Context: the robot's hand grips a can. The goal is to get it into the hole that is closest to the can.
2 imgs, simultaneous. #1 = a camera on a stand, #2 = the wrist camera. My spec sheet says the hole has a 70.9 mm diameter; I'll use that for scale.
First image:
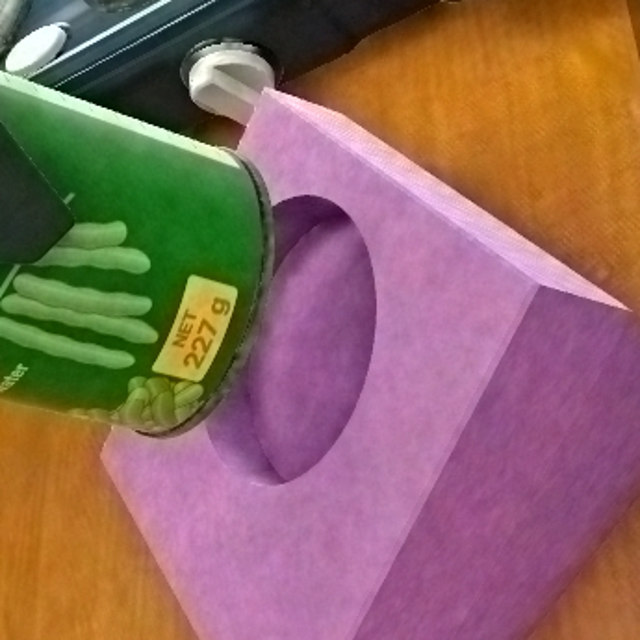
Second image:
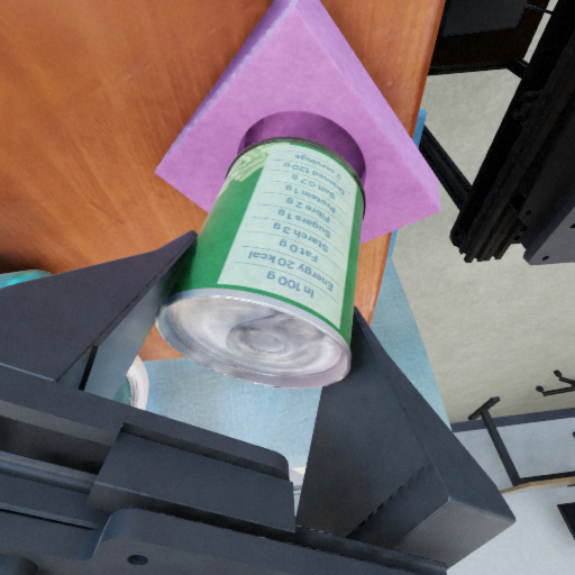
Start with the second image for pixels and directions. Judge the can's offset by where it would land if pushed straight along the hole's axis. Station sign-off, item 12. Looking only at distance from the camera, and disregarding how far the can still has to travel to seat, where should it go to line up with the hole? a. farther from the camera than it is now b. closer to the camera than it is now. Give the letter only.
a
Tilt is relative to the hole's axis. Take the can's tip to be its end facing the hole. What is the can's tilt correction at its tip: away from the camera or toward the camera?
The tip needs 2° toward the camera.
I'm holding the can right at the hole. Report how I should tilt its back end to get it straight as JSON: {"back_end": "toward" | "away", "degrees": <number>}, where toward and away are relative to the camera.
{"back_end": "away", "degrees": 2}
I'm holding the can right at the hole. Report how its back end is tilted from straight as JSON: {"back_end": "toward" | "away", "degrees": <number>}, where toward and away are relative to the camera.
{"back_end": "toward", "degrees": 2}
